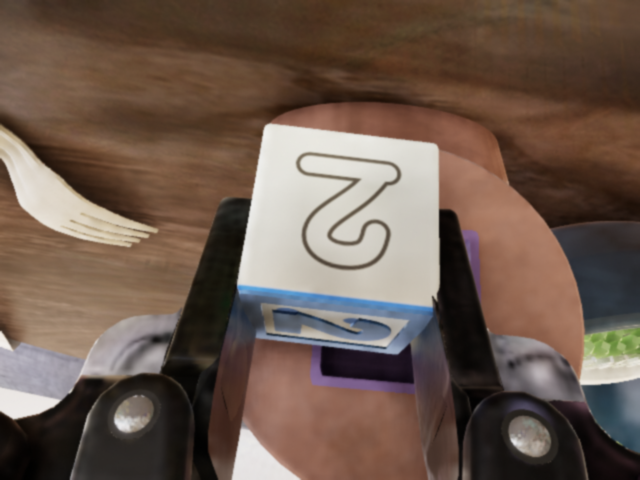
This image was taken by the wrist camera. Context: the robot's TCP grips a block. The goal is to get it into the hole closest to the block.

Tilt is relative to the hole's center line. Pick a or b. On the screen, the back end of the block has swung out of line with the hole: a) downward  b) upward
b
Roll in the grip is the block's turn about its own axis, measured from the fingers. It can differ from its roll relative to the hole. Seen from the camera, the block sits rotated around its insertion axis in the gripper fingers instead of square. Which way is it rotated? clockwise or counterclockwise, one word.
clockwise
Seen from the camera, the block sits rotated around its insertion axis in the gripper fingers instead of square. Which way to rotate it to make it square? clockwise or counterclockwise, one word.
counterclockwise
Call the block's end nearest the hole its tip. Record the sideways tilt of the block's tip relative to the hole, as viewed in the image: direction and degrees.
Left, 2.4°
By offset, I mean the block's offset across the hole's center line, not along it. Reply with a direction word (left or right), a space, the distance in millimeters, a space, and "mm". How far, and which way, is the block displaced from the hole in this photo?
left 14.6 mm
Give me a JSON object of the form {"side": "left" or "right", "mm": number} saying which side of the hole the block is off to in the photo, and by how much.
{"side": "left", "mm": 14.6}
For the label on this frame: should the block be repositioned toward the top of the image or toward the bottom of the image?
Bottom
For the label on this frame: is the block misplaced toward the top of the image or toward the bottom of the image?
Top
